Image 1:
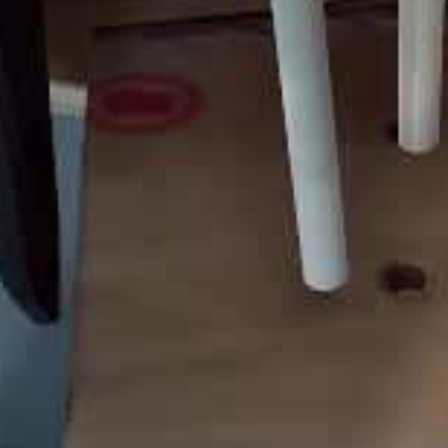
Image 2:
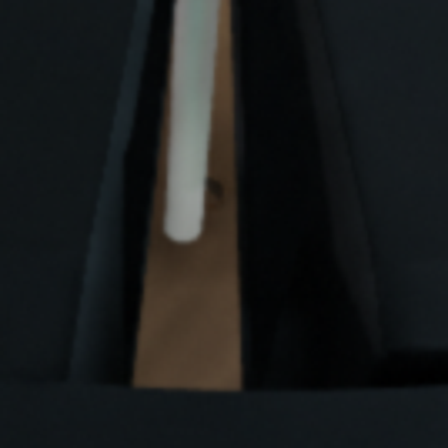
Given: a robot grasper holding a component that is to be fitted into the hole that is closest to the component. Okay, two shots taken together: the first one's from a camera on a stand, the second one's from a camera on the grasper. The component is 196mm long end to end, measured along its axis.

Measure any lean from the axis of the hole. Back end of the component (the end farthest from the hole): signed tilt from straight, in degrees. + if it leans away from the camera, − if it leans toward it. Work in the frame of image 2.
4°
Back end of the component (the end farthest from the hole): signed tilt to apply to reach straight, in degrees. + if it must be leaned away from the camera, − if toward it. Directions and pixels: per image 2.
-4°
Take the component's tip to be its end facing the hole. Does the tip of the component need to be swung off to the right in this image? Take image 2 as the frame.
No.
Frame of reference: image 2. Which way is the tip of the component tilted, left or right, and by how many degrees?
Right, 8 degrees
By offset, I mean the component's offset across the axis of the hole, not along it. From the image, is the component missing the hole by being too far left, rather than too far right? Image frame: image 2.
Yes
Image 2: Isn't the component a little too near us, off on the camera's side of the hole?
Yes
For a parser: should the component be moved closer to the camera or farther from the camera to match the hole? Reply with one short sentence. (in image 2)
It should be moved farther from the camera.
